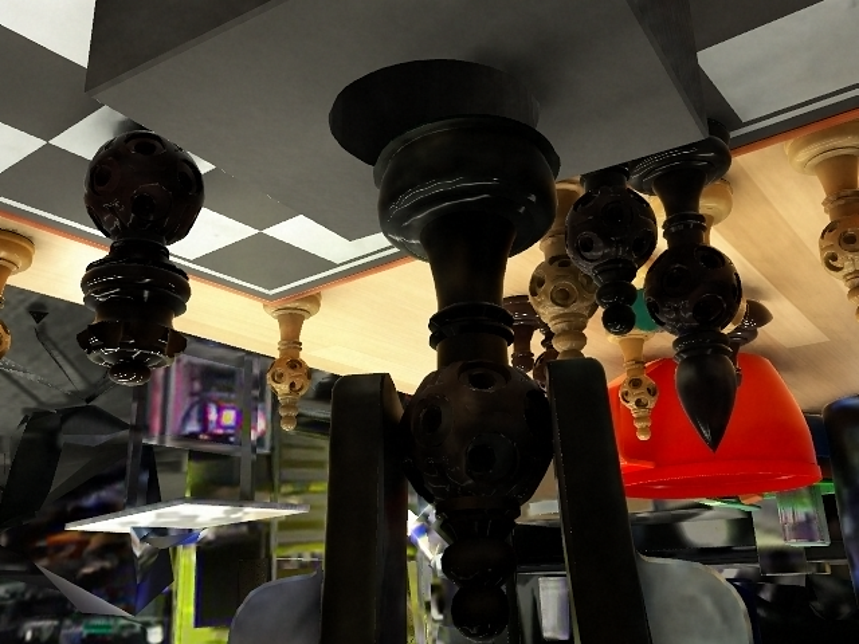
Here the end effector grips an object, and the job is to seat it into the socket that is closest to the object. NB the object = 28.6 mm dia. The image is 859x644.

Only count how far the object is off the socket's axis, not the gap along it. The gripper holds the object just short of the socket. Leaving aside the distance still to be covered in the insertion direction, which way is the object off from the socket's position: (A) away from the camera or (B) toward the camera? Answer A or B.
B
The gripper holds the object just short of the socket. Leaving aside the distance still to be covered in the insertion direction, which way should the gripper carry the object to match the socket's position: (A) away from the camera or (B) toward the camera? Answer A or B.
A
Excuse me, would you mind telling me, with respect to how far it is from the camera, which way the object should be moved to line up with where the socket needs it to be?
Farther from the camera
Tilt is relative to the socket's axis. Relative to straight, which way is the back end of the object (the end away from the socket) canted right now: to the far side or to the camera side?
Camera side
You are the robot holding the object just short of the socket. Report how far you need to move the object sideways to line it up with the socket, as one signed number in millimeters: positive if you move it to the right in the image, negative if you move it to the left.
-5 mm
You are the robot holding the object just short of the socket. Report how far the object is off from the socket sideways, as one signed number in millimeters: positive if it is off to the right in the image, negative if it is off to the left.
+5 mm
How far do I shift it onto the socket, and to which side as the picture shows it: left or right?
5 mm to the left
